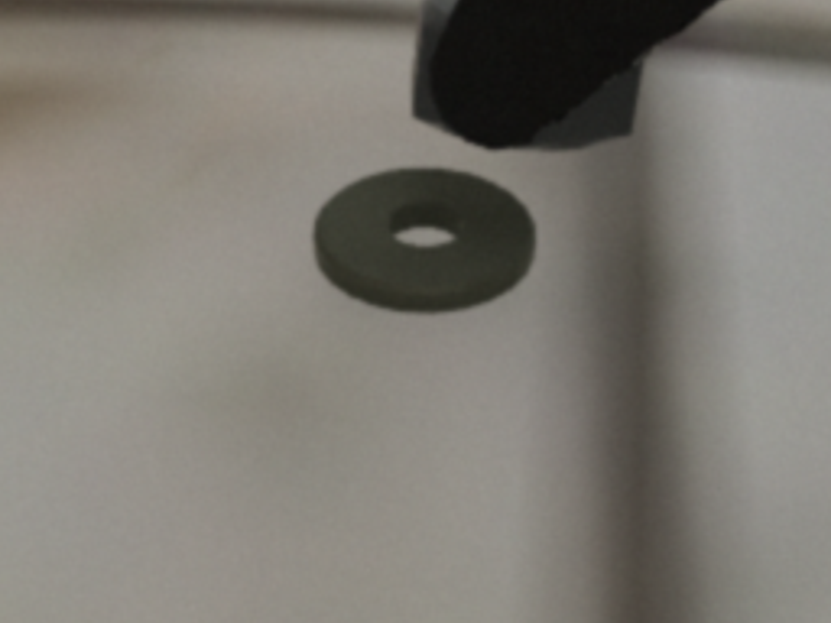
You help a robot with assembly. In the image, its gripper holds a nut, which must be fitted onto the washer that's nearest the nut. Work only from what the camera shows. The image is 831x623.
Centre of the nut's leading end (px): [516, 118]
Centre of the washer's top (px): [425, 223]
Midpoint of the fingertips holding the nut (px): [491, 109]
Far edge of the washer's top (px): [430, 164]
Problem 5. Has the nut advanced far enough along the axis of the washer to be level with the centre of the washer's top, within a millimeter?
No
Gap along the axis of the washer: 6.9 mm
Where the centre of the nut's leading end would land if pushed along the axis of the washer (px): [510, 200]
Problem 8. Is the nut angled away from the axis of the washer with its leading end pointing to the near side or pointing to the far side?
Near side
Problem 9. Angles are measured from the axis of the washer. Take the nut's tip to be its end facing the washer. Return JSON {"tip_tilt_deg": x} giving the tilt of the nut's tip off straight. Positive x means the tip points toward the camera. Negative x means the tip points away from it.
{"tip_tilt_deg": 13}
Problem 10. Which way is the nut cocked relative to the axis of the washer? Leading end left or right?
Left
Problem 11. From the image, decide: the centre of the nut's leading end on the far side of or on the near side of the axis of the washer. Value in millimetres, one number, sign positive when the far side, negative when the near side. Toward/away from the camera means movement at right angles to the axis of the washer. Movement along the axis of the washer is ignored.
+3.5
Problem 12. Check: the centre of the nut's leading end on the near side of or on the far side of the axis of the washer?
Far side
